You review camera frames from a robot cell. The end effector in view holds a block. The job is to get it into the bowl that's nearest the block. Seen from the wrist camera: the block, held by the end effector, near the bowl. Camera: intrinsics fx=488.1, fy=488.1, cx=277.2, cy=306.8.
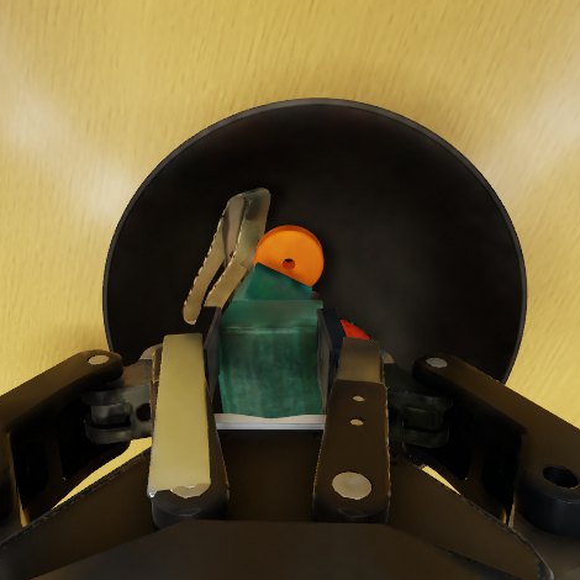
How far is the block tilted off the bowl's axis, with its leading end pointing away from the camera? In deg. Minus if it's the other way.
2

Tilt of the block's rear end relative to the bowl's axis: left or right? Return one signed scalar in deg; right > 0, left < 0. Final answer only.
-3

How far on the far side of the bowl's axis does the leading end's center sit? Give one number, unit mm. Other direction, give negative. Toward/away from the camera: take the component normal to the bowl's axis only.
5.2

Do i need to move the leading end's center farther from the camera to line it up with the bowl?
No

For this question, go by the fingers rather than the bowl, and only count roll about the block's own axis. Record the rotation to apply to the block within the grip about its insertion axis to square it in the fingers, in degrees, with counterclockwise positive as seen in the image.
-5°

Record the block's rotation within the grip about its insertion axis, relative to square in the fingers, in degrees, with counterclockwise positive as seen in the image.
+5°

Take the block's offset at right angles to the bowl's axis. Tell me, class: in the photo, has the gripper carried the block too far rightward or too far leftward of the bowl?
It has carried it too far leftward.
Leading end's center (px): (280, 344)
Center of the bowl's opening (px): (309, 328)
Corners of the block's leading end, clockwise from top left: (232, 300), (323, 297), (326, 386), (241, 387)
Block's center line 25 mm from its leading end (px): (273, 373)
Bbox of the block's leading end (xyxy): [232, 297, 326, 387]
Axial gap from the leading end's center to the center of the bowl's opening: 4.9 mm
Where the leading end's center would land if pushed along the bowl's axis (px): (281, 339)
